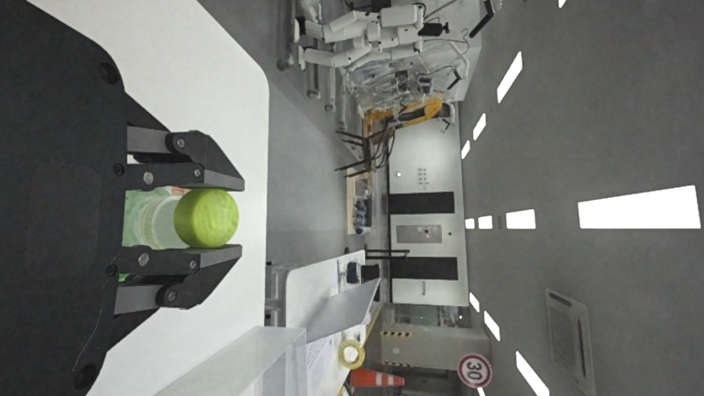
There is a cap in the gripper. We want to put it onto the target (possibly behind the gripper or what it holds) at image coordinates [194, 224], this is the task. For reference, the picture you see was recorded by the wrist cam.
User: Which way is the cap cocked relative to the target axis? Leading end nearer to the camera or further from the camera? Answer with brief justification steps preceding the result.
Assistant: Leading end at (201, 217)
10 mm back along its center line: (216, 217)
If it were straight, that would be at (218, 217)
The difference has a component of 2.4 px nearer to the camera
At about 1.35 px/mm, that's 2.4 / 1.35 = 1.8 mm
Its rear end leans asin(1.8 / 10) = 10° that way, so its leading end points further from the camera
Answer: Further

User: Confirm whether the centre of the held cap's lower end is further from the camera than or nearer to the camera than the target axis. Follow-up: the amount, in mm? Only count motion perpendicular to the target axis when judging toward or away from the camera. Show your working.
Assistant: Leading end at (201, 217), target at (194, 224)
Gap along the axis ≈ 2.8 mm
Pushed straight on, it lands at (197, 217)
Its miss has a component of 3.1 px further from the camera
Scale that way ≈ 1.47 px/mm
Offset = 3.1 / 1.47 = 2.1 mm
Answer: 2.1 mm further

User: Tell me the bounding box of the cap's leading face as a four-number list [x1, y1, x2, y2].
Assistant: [172, 187, 225, 247]

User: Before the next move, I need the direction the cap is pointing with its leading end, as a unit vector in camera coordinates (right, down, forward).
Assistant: [-0.92, 0.03, 0.38]

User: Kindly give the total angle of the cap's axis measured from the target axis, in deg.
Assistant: 10
